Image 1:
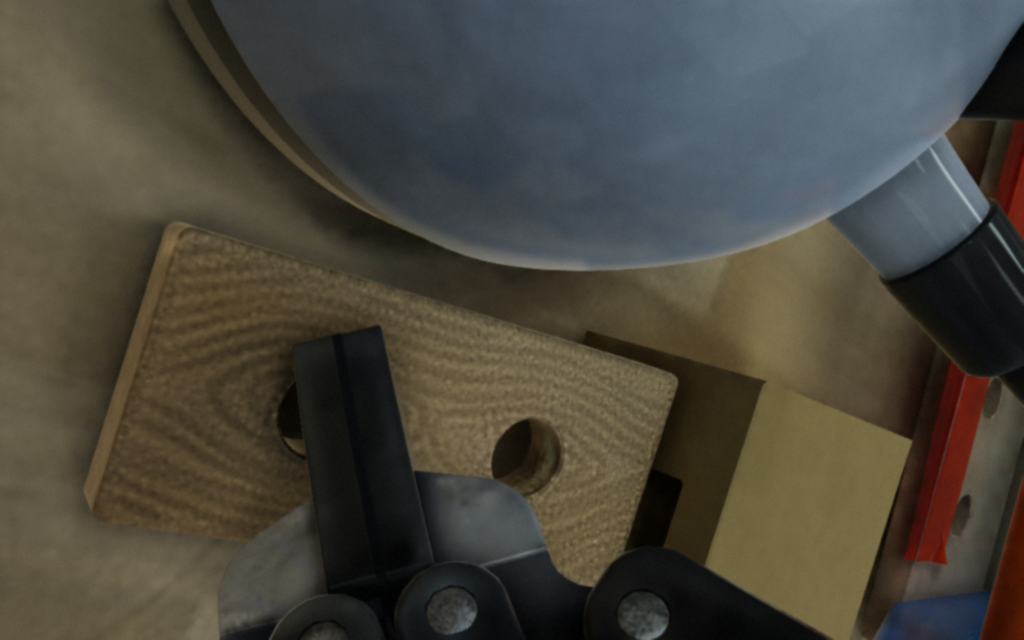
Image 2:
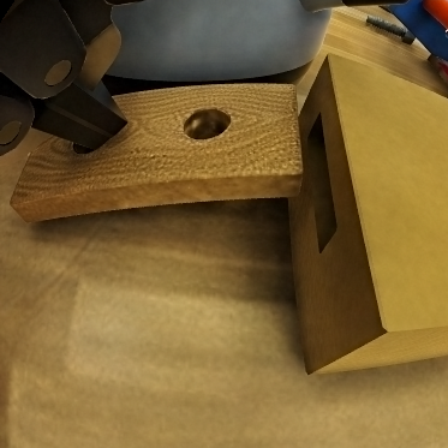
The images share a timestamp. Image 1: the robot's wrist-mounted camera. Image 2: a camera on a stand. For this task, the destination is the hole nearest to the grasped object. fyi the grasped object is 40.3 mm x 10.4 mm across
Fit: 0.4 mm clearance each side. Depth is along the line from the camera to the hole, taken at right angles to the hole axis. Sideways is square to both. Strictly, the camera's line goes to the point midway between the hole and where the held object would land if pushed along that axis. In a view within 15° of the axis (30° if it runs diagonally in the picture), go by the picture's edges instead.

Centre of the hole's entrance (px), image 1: [625, 579]
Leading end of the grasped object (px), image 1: [630, 475]
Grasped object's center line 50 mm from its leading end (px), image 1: [389, 423]
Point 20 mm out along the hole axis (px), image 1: [553, 571]
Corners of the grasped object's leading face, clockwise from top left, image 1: [646, 364], [682, 377], [613, 591], [580, 568]
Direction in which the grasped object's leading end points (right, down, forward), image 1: [0.81, 0.25, 0.53]
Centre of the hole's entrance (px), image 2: [318, 174]
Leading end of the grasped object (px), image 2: [297, 133]
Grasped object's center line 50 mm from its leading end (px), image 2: [134, 143]
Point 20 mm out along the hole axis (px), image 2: [241, 162]
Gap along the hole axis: 4.3 mm
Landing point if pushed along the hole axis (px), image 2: [310, 136]
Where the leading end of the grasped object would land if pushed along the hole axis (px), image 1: [644, 478]
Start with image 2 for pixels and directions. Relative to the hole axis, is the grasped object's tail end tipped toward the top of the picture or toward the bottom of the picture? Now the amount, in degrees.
Down, 10°
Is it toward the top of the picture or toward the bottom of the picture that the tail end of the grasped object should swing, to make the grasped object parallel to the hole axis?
Up
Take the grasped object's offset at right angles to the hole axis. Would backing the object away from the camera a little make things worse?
Yes
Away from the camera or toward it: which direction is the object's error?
Away from the camera.
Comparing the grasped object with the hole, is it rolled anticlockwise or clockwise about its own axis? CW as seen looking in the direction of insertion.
Clockwise
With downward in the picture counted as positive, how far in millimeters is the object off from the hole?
-9.8 mm
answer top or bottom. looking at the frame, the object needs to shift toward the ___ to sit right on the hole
bottom
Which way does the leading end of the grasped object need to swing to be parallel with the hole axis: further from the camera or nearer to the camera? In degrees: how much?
Further, 6°
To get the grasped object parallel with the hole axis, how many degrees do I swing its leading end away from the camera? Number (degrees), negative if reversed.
6
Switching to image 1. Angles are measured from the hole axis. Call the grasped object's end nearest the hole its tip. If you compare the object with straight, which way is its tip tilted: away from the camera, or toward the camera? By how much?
Toward the camera, 11 degrees
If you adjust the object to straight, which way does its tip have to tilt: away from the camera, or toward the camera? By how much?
Away from the camera, 11 degrees
